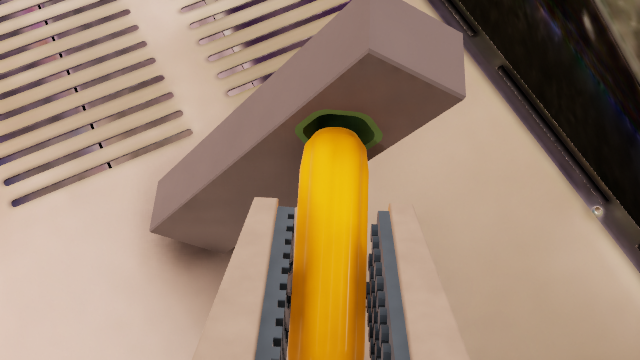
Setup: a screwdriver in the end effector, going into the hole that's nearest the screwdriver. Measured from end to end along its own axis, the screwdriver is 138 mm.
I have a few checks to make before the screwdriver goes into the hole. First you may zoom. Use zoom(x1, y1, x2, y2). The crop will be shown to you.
zoom(180, 0, 520, 340)
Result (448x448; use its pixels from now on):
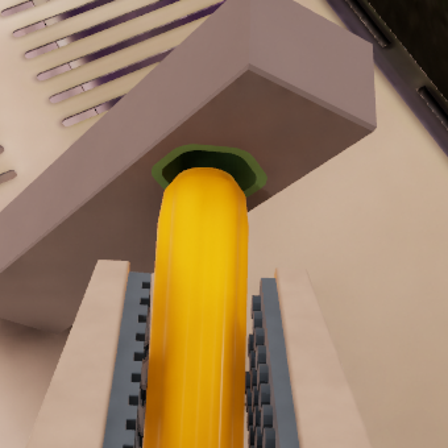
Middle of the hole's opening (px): (209, 176)
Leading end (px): (205, 178)
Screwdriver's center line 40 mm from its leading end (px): (192, 438)
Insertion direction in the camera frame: [0.05, -0.87, 0.48]
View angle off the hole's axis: 57°
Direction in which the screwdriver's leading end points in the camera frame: [0.05, -0.91, 0.42]
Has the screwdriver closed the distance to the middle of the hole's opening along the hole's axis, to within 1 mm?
Yes
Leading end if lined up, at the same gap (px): (209, 178)
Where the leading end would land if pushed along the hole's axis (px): (205, 176)
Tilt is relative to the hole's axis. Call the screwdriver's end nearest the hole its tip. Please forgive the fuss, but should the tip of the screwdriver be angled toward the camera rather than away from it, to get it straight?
No
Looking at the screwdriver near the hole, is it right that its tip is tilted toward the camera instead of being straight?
Yes
